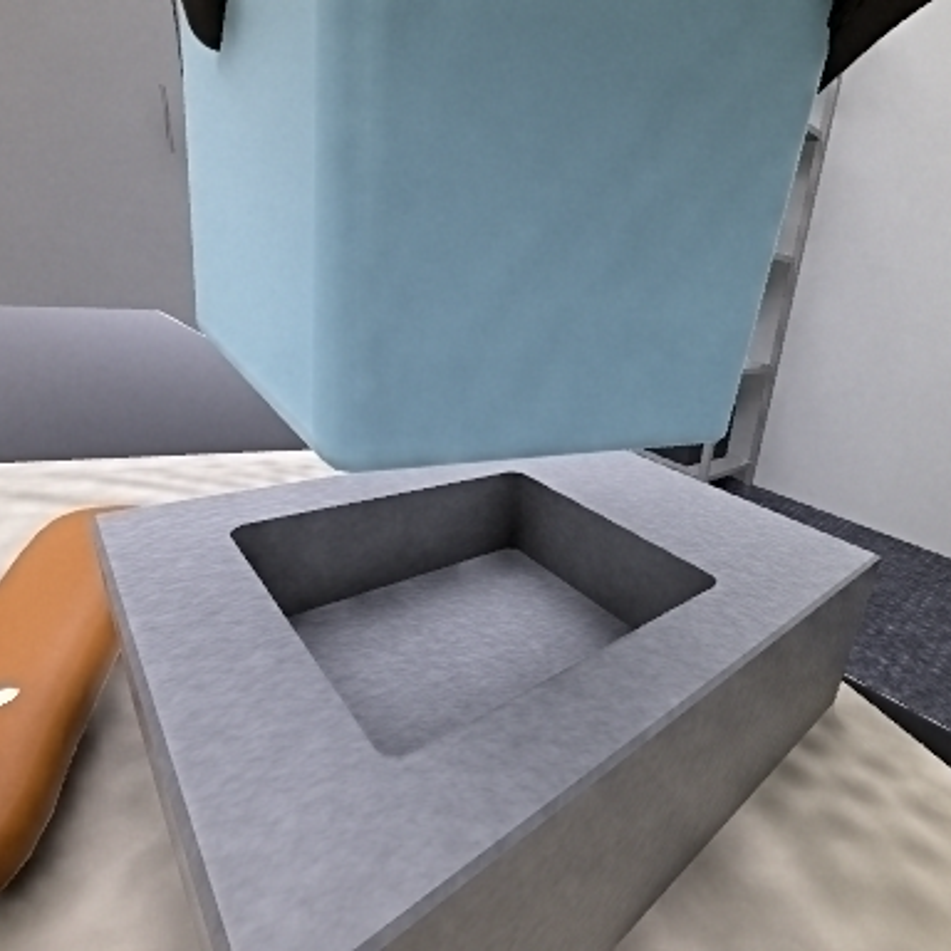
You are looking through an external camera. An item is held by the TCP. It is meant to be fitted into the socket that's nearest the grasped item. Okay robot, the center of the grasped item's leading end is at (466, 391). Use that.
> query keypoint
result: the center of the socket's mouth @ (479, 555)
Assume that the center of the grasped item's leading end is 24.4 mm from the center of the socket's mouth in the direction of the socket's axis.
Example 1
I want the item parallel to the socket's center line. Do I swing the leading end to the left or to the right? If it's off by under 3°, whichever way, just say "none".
Right
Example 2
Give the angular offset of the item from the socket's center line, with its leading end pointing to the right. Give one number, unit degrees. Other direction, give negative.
-4
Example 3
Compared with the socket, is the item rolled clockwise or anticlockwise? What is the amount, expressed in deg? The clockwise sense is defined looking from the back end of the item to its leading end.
Clockwise, 3°
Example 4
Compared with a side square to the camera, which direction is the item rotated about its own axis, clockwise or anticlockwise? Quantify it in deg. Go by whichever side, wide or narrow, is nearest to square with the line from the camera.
Anticlockwise, 30°
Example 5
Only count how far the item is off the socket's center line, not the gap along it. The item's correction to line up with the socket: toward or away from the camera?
Away
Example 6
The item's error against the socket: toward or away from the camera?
Toward
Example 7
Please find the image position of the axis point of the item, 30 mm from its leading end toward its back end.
(495, 115)
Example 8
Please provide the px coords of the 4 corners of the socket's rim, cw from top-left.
(224, 528), (517, 469), (723, 581), (387, 766)
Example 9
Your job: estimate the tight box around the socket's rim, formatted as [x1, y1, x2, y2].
[224, 469, 723, 766]
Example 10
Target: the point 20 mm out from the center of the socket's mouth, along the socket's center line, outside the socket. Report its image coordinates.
(484, 421)
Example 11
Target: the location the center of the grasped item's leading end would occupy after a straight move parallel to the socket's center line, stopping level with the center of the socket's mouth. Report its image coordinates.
(463, 564)
